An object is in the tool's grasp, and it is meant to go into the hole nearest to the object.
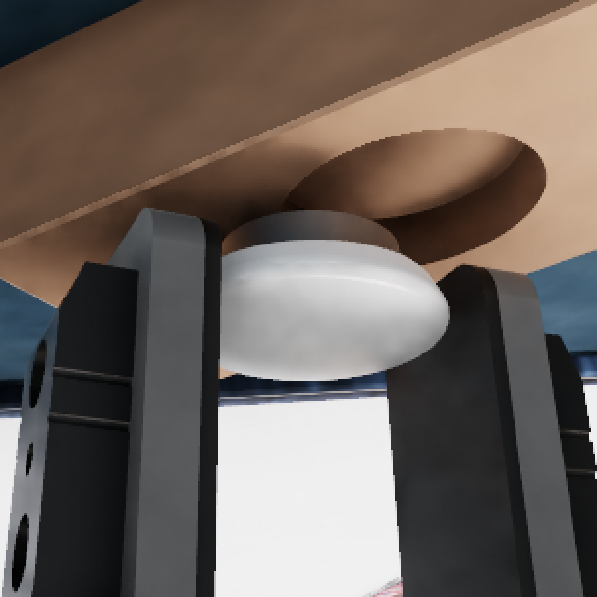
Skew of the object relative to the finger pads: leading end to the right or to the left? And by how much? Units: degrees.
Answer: Right, 1°
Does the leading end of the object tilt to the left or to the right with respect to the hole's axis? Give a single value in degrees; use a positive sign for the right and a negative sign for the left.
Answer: 8
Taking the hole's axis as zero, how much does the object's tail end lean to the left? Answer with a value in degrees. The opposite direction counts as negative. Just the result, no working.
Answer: 8
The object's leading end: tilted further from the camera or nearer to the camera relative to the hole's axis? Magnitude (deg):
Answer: 0°
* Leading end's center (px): [309, 253]
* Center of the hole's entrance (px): [412, 206]
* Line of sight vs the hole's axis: 61°
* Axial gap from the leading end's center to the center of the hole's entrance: 4.1 mm
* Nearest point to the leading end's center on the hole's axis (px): [419, 238]
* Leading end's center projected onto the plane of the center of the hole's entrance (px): [303, 220]
